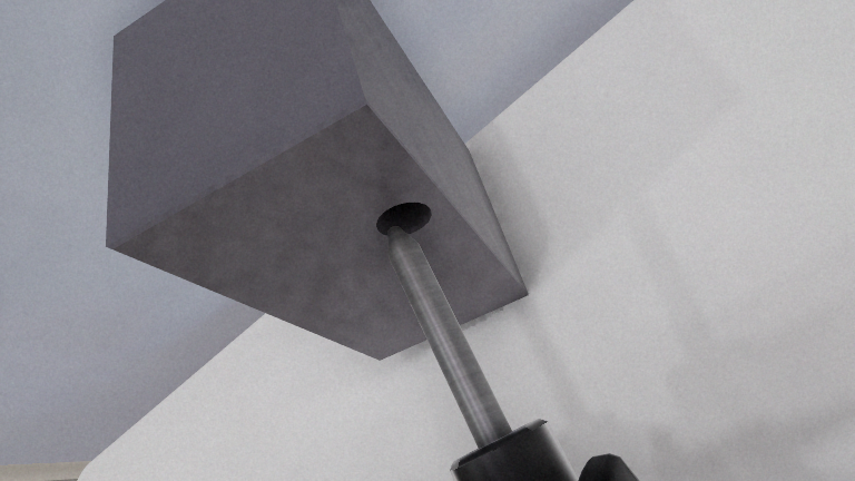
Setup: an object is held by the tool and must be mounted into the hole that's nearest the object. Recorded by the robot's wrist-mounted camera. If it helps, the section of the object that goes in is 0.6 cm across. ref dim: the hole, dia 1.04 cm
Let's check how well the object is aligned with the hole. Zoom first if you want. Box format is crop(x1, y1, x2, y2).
crop(260, 140, 530, 410)
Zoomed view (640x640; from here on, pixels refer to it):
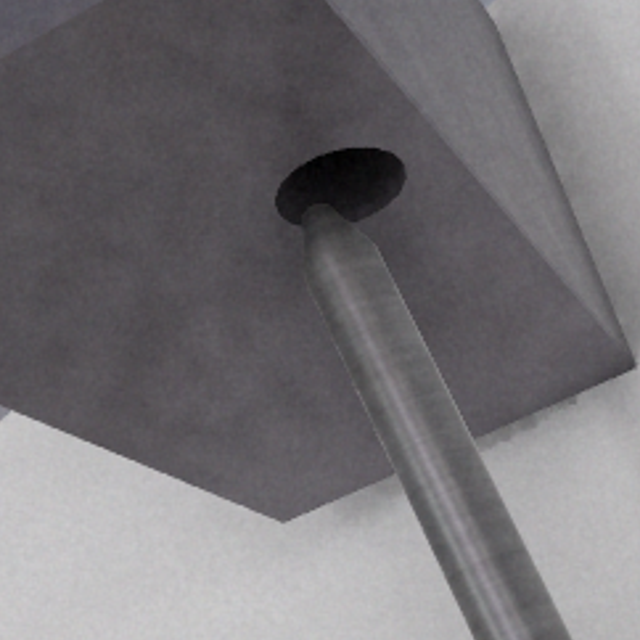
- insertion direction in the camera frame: [-0.27, -0.82, 0.51]
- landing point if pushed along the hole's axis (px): (311, 200)
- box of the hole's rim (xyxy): [275, 147, 405, 228]
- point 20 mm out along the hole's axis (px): (412, 422)
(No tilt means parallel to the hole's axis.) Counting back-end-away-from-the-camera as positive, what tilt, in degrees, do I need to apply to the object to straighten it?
-9.8 degrees
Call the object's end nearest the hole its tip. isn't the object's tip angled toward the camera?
yes
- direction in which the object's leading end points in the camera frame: [-0.42, -0.84, 0.34]
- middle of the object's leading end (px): (314, 208)
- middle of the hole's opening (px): (341, 189)
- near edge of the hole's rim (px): (331, 151)
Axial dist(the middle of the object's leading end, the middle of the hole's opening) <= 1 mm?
yes
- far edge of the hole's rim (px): (350, 223)
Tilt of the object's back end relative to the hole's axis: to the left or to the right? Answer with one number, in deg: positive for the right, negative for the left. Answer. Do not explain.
8.8
